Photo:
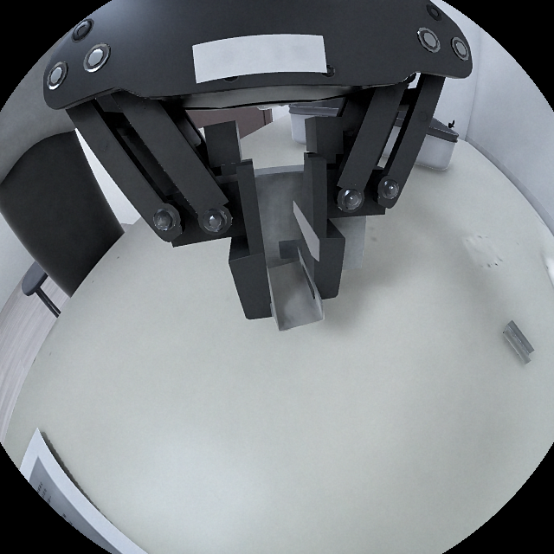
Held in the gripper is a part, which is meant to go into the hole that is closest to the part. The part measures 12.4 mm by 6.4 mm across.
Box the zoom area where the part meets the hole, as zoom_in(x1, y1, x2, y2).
zoom_in(240, 240, 360, 360)
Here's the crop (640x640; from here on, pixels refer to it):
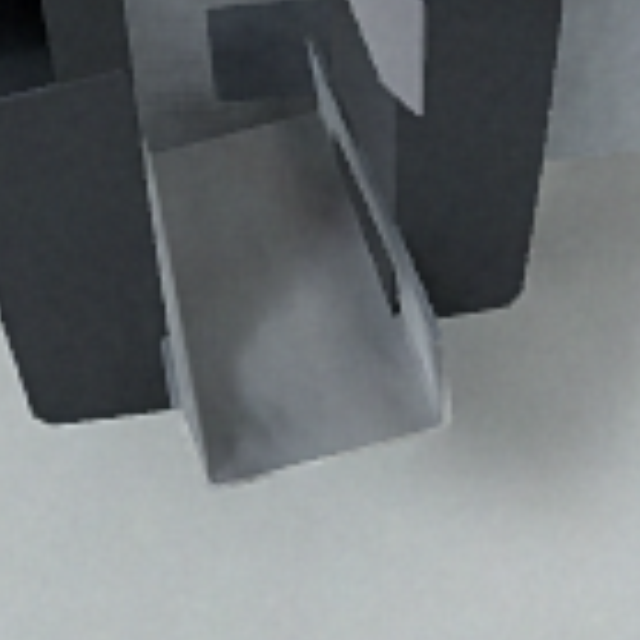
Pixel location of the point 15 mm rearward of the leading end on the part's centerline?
(269, 246)
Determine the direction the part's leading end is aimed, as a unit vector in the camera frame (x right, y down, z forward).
[-0.13, -0.60, 0.79]
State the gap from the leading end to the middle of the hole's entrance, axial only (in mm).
5.7
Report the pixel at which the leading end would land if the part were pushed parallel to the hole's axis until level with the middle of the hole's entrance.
(220, 57)
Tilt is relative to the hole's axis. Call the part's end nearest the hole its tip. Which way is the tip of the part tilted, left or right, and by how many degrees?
Left, 4.2 degrees
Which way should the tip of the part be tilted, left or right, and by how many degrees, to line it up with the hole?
Right, 4.2 degrees
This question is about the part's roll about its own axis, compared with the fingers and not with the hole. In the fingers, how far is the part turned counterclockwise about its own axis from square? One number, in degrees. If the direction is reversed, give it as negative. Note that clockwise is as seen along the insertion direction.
7.8
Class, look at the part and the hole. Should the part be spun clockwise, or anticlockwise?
clockwise
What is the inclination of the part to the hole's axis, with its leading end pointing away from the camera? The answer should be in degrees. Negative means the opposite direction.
-4.1
